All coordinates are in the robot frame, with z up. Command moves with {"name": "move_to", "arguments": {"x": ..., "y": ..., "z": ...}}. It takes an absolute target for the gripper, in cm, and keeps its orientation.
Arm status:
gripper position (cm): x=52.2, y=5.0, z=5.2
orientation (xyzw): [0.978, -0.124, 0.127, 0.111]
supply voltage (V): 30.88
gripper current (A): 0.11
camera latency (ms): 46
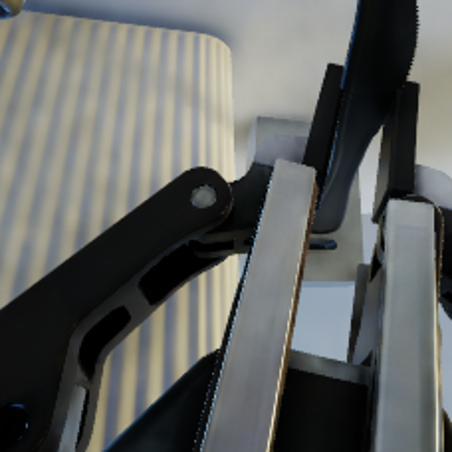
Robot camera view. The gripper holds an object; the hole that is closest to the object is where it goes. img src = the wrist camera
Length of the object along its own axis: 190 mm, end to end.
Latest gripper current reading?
0.11 A
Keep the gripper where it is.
{"name": "move_to", "arguments": {"x": 52.2, "y": 5.0, "z": 5.2}}
